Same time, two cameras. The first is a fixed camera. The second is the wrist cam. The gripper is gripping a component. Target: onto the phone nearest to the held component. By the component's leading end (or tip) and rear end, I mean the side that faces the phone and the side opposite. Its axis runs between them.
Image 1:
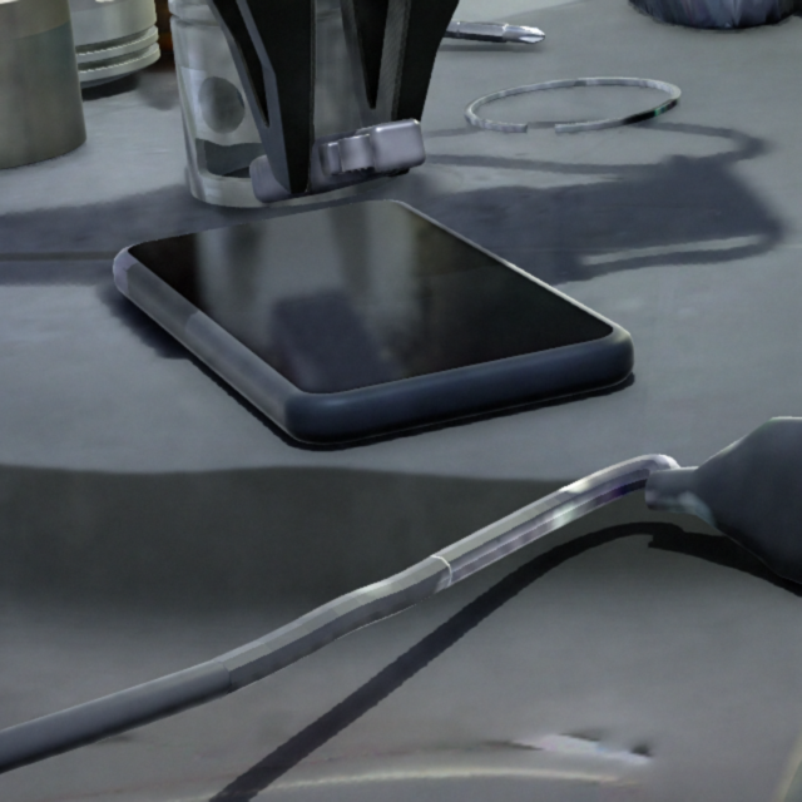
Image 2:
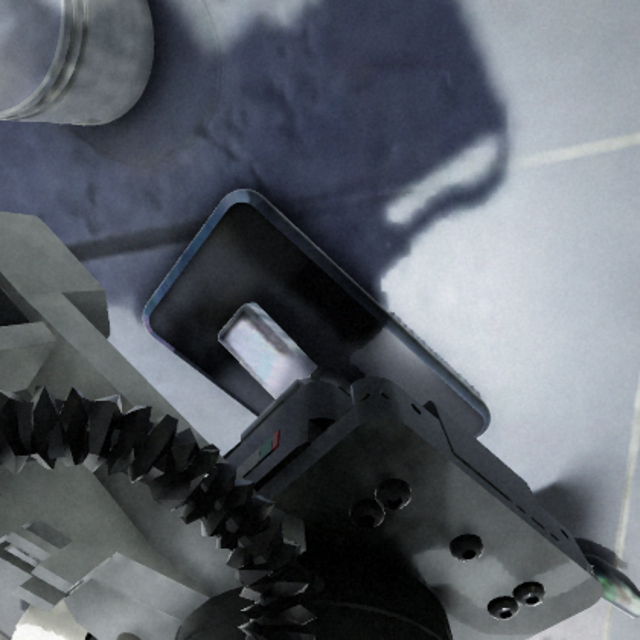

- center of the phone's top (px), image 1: [352, 286]
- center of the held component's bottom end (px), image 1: [338, 186]
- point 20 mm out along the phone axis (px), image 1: [343, 200]
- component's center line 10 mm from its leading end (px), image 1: [329, 142]
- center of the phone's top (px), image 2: [321, 375]
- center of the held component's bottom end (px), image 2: [308, 387]
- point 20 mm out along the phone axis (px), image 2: [318, 396]
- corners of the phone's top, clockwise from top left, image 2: [237, 181], [500, 423], [380, 513], [133, 324]
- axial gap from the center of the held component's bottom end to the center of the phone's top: 21.8 mm
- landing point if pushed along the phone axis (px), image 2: [312, 364]
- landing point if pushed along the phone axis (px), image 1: [348, 279]
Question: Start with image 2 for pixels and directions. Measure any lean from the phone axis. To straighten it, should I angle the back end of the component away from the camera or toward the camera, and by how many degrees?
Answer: Away from the camera, 9 degrees
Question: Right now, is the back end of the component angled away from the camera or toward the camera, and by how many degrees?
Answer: Toward the camera, 9 degrees
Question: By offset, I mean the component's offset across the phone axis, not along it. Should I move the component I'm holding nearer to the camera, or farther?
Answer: I should move it farther.
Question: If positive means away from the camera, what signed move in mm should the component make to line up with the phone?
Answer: +4.4 mm
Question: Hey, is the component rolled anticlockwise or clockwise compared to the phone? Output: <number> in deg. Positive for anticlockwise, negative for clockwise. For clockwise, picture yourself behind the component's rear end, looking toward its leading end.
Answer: -1
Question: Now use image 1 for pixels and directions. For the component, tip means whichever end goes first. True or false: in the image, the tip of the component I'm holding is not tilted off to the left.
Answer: True
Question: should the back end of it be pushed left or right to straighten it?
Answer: right
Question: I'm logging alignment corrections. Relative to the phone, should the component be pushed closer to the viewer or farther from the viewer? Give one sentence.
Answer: It should be pushed closer to the viewer.
